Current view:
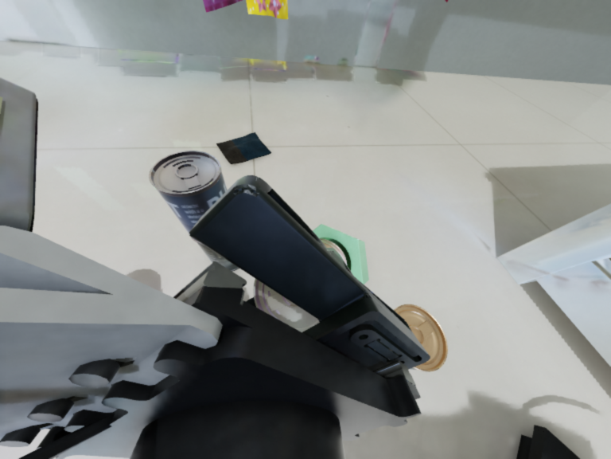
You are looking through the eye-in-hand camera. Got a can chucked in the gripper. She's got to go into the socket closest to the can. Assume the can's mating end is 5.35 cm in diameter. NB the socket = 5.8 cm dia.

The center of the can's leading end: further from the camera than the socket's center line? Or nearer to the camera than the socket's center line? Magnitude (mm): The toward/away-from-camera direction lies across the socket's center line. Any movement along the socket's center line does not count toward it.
Nearer, 1 mm
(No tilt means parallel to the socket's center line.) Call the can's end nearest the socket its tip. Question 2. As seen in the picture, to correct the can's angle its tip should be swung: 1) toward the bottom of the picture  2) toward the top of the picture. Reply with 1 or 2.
1
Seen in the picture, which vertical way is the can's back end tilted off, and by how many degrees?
Down, 12°
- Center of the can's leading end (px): (320, 264)
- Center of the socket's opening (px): (324, 264)
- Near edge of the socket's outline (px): (350, 260)
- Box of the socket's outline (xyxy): [300, 237, 351, 291]
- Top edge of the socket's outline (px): (320, 237)
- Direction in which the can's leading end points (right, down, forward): [0.31, -0.08, 0.95]
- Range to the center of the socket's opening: 21.1 cm
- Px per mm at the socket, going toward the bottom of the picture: 0.9
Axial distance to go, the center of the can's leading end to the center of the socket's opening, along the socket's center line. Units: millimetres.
Can't tell exactly at this size: about 2 to 24 mm. A closer look would settle it.
